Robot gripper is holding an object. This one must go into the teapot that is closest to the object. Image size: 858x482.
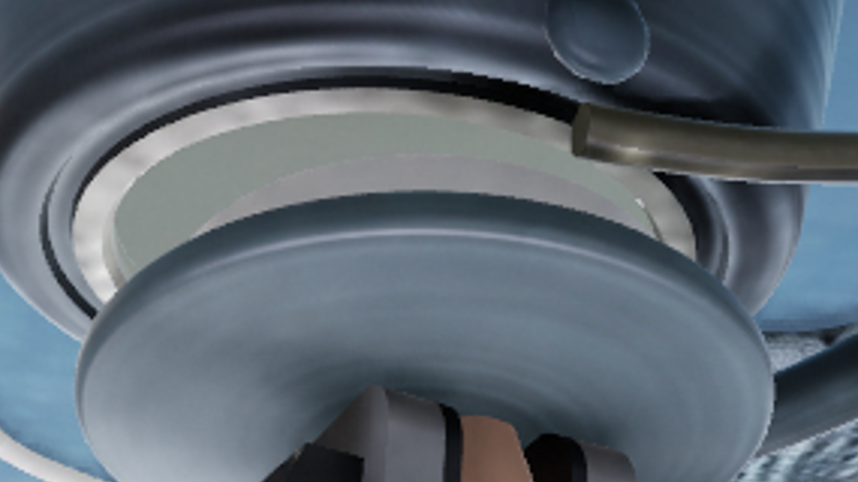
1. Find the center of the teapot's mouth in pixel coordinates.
(384, 279)

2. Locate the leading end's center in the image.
(422, 322)

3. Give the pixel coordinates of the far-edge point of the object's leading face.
(416, 446)

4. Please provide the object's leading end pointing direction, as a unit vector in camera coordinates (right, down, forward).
[0.01, -0.86, 0.50]

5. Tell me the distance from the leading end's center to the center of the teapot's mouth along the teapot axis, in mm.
6

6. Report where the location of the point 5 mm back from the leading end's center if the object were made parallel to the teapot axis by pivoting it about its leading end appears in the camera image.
(421, 370)

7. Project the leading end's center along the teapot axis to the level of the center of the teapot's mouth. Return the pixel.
(424, 269)

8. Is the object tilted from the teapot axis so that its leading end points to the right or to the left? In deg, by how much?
1 deg left

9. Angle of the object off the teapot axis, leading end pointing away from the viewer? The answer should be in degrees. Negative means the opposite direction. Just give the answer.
7

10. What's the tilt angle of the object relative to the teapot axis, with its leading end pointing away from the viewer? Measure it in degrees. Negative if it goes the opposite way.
7

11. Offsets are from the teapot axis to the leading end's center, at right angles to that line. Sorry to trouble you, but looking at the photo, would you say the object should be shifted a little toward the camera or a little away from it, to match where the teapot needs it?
away

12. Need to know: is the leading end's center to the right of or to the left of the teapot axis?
Right

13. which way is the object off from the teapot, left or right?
right
